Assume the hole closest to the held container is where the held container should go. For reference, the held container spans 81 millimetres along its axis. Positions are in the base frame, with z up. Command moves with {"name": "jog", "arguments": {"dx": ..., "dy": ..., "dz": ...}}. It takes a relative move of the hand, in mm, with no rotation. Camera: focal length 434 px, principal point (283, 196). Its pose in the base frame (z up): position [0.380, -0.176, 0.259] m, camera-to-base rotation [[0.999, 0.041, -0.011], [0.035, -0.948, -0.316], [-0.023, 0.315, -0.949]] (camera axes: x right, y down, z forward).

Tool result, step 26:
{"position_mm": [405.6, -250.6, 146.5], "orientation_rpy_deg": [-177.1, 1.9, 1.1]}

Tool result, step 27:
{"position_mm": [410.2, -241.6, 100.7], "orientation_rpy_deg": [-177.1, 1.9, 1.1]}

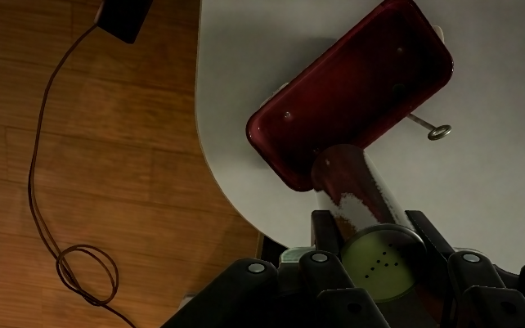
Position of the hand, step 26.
[405.6, -250.6, 146.5]
